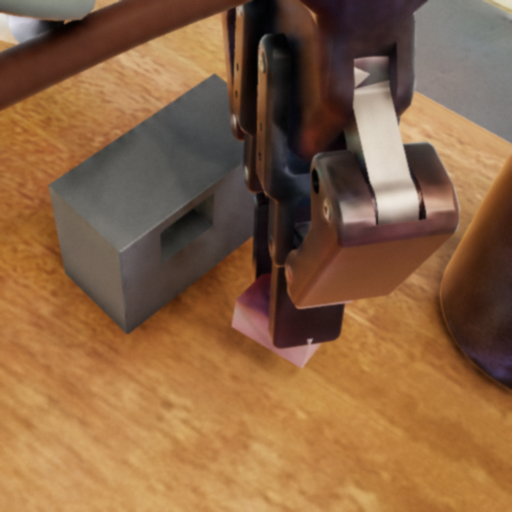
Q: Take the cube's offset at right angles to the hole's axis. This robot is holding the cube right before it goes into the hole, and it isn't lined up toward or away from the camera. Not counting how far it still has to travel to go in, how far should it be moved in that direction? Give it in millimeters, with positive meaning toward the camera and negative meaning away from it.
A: +2.4 mm
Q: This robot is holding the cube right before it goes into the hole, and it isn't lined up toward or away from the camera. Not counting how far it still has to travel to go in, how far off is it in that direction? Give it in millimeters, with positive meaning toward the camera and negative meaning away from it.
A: -2.4 mm
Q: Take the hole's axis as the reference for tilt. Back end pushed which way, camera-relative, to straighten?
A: Toward the camera.
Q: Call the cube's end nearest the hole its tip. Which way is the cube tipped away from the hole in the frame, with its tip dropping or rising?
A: dropping
